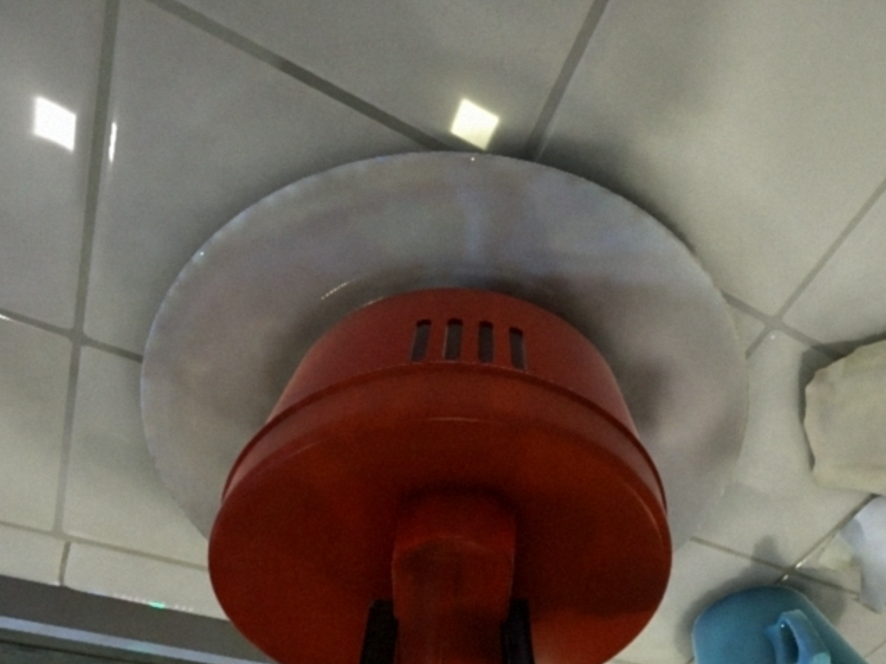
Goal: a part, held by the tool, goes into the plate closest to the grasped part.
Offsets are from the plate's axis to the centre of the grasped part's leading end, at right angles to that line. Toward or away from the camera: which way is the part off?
Toward the camera
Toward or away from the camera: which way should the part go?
Away from the camera
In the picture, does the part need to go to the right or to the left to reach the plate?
It needs to go to the left.
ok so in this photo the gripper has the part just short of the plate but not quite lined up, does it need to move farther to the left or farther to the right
farther to the left
